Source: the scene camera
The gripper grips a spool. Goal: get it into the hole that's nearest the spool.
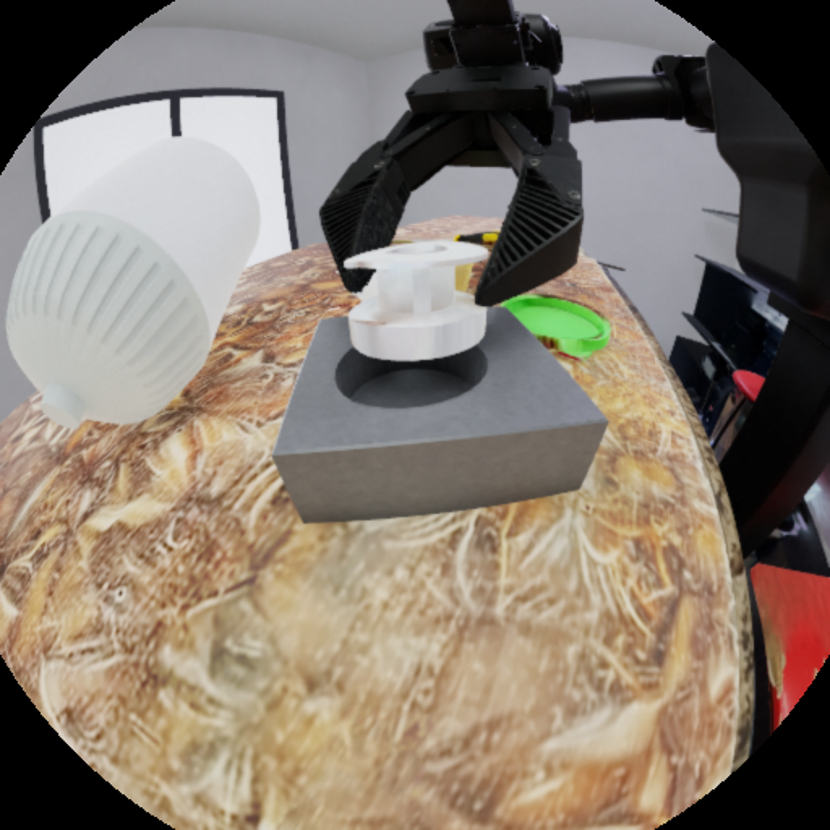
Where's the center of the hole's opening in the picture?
(408, 361)
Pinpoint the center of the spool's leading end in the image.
(415, 328)
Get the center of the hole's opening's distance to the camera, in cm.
11.3 cm
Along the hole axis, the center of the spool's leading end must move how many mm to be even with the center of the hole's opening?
4.0 mm
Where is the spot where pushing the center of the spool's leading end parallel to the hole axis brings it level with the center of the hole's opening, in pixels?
(415, 337)
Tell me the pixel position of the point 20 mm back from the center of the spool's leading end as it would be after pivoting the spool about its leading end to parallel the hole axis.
(413, 278)
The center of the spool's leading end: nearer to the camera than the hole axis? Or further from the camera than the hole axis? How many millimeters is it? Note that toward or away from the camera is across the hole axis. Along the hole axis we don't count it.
further, 19.3 mm
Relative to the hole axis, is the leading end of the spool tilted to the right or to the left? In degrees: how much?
0°
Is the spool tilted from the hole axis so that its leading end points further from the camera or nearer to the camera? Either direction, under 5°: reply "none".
none
